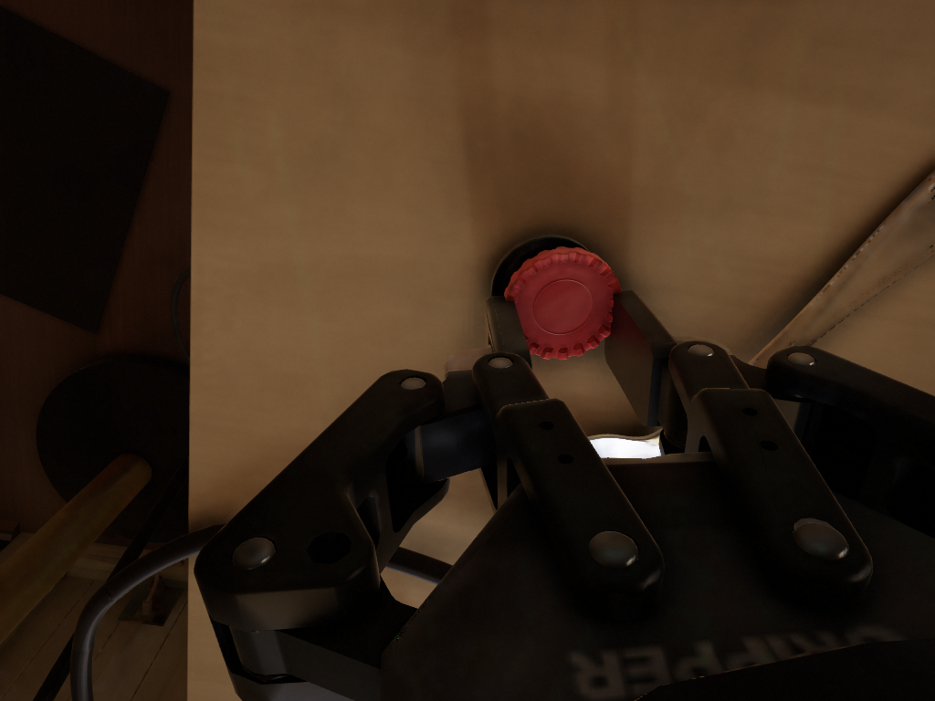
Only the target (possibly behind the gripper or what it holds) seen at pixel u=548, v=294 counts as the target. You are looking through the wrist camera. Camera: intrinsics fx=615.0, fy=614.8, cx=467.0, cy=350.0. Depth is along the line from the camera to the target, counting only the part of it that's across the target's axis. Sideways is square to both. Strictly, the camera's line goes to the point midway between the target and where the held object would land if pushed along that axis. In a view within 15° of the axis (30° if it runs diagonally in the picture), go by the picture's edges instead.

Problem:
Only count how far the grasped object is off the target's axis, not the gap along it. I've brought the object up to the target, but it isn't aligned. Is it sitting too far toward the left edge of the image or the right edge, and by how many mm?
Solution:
The right edge, 2 mm
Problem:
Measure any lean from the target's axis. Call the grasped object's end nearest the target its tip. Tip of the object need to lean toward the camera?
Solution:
No
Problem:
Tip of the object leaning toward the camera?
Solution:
Yes
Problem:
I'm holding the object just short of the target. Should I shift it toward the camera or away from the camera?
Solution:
I should shift it toward the camera.
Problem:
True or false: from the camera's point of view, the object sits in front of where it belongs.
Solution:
False
